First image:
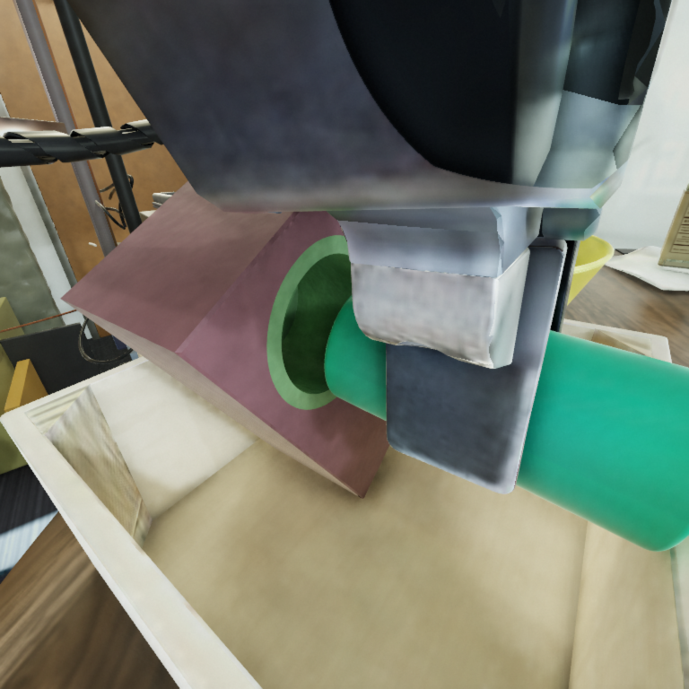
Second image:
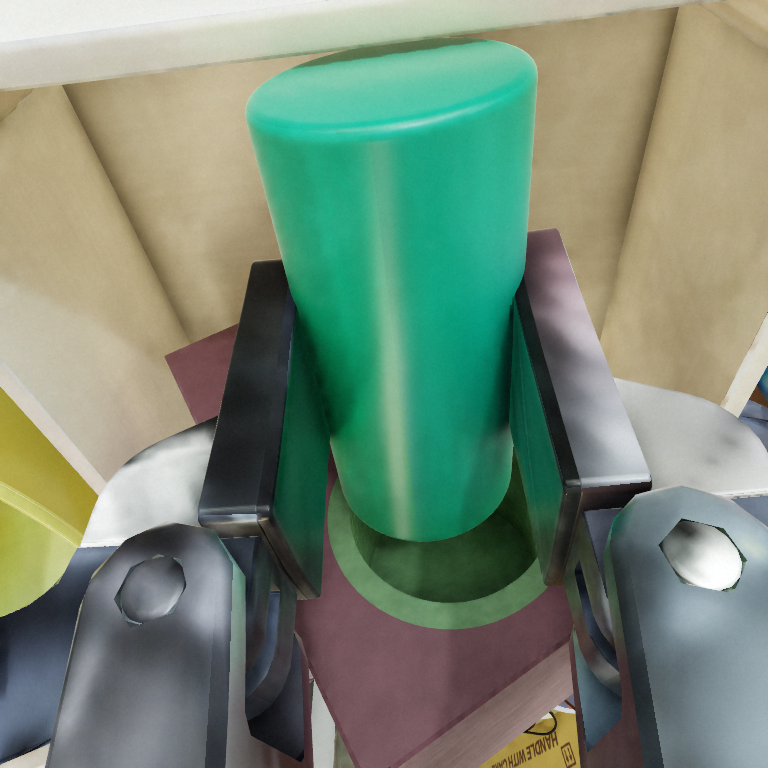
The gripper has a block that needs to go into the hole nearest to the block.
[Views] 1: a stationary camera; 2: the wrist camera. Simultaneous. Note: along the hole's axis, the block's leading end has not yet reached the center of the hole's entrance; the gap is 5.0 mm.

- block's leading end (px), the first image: (358, 340)
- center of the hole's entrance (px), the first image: (332, 326)
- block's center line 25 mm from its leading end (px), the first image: (459, 376)
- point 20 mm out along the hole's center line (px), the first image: (408, 346)
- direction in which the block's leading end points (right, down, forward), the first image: [-0.82, -0.30, 0.49]
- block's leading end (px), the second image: (424, 469)
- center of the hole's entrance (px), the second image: (447, 504)
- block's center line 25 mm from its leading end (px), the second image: (410, 357)
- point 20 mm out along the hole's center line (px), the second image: (443, 432)
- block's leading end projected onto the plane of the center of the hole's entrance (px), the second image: (426, 485)
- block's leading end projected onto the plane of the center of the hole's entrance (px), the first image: (341, 336)
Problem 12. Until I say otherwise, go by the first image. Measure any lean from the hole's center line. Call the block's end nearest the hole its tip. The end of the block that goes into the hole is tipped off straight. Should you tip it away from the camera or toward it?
away
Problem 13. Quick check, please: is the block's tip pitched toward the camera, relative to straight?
Yes
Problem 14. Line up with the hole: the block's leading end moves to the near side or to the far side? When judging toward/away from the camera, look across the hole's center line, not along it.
near side
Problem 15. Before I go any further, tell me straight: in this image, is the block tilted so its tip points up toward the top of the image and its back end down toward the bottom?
Yes
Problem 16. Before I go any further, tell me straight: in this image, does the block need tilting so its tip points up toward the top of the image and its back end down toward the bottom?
No
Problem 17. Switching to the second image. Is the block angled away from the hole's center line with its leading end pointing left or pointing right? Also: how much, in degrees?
1° right
